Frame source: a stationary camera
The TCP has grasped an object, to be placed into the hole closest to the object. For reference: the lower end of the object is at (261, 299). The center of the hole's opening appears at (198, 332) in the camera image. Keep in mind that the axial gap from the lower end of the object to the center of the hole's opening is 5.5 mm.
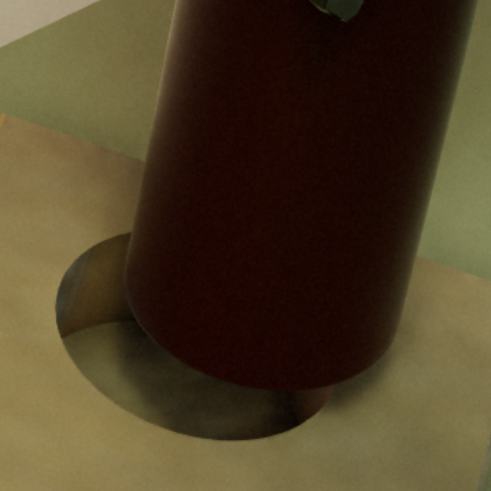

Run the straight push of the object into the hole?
No. Tilt the object's upper end 6.2° right, pivoting on its leading end. Move the object 4.6 mm left and 1.5 mm toward the camera. Then push it straight in.
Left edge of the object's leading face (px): (126, 262)
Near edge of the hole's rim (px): (163, 428)
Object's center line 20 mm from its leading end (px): (296, 139)
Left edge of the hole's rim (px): (60, 282)
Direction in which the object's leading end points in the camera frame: [-0.18, 0.75, 0.64]
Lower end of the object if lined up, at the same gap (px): (212, 293)
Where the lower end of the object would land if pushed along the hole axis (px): (246, 339)
